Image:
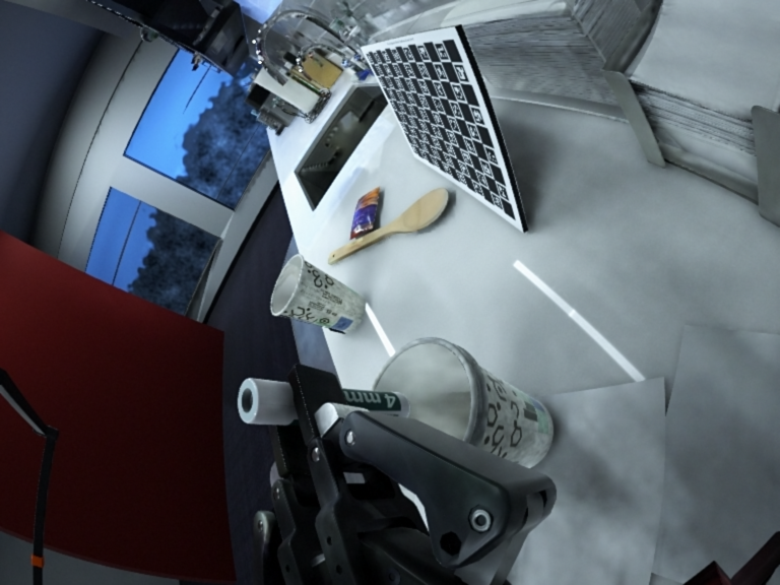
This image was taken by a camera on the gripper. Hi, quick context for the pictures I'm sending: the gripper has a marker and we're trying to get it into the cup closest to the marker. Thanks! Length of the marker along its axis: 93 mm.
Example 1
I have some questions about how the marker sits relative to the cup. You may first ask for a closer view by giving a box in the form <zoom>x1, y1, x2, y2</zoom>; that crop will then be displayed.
<zoom>280, 270, 560, 550</zoom>
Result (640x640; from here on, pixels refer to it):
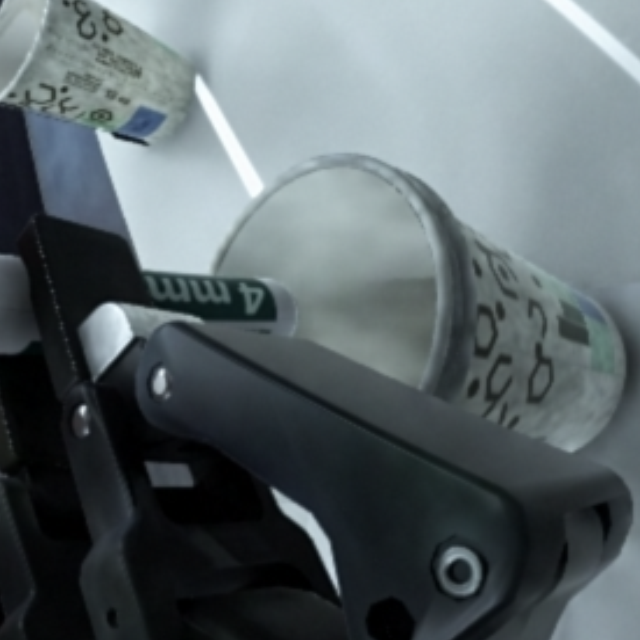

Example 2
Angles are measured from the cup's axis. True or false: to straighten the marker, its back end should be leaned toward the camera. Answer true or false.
false

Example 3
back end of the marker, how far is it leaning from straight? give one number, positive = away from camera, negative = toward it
-11°

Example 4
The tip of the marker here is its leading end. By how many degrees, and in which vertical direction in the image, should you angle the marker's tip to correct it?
8° down

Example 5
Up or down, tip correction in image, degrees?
Down 8°

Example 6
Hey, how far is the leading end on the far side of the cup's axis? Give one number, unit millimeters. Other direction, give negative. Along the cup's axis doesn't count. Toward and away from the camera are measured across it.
+1
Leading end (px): [274, 315]
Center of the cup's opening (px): [299, 322]
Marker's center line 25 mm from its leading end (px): [202, 314]
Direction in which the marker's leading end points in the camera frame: [0.65, 0.24, 0.72]
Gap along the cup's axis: 8 mm
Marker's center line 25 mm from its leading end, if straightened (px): [192, 294]
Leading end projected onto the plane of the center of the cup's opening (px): [297, 320]
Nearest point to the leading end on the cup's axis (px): [276, 317]
